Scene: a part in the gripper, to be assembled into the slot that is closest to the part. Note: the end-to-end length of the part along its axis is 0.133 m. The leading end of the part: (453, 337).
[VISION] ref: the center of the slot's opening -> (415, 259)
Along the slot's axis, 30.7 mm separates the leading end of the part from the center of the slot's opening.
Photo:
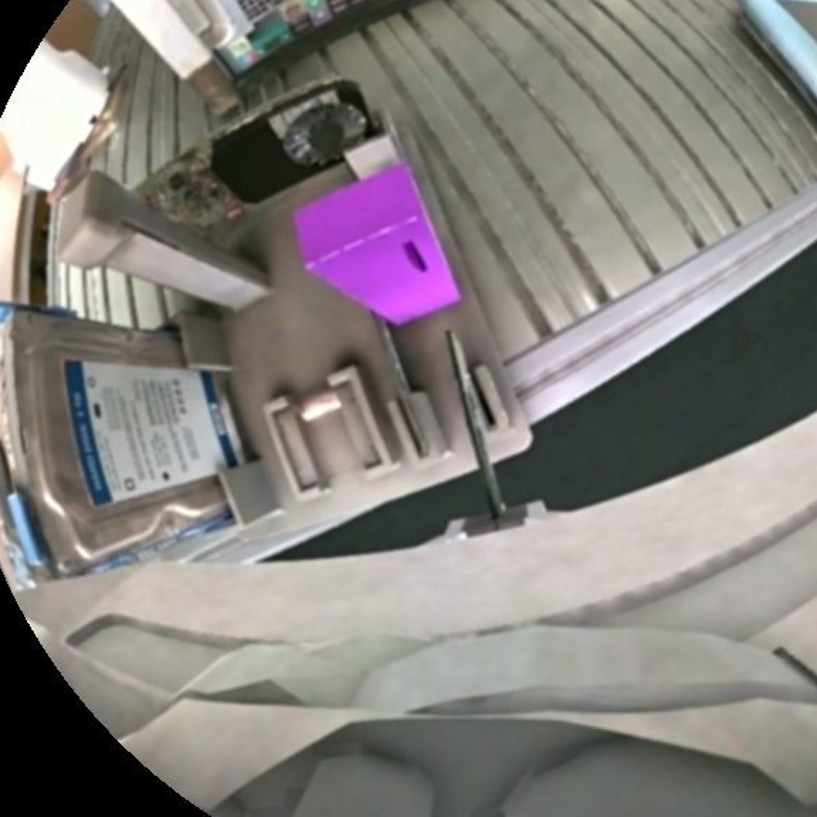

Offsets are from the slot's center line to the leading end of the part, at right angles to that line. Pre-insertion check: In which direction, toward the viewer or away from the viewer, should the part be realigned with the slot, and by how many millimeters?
Toward the viewer, 3 mm
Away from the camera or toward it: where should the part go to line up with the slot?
Toward it
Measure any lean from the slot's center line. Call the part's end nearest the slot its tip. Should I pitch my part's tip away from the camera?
No.
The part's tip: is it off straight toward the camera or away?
Away, by 2°.
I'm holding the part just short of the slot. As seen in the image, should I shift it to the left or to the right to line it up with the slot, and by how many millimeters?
To the left, 3 mm
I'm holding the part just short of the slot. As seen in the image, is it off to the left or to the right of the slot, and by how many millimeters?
To the right, 3 mm
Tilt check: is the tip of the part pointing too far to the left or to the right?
right
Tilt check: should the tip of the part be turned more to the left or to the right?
left
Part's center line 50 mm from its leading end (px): (489, 479)
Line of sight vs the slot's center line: 68°
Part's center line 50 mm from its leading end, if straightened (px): (508, 472)
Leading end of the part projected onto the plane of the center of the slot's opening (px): (424, 259)
